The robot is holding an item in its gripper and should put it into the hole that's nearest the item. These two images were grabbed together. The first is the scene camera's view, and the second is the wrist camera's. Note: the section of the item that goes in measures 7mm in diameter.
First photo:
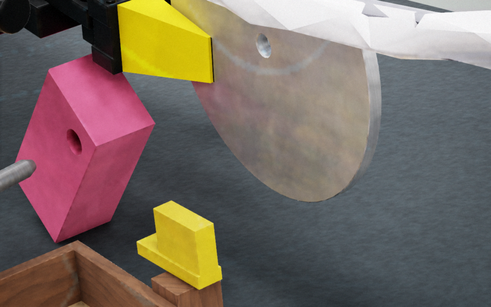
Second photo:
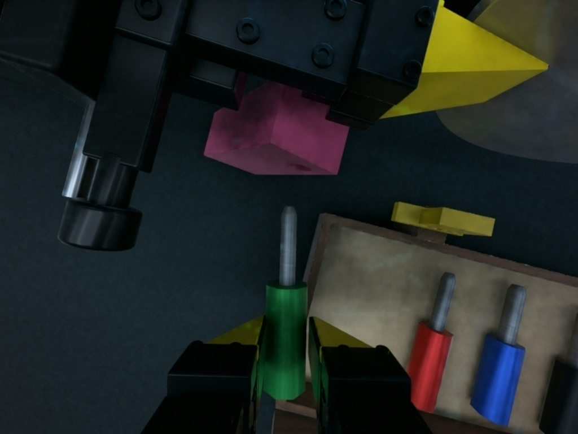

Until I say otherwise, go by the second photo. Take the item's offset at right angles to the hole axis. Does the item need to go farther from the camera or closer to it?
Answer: Closer to the camera, by 3 mm.
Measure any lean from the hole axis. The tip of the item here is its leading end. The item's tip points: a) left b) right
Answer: a
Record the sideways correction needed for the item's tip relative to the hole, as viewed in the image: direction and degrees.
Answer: Right, 12.8°
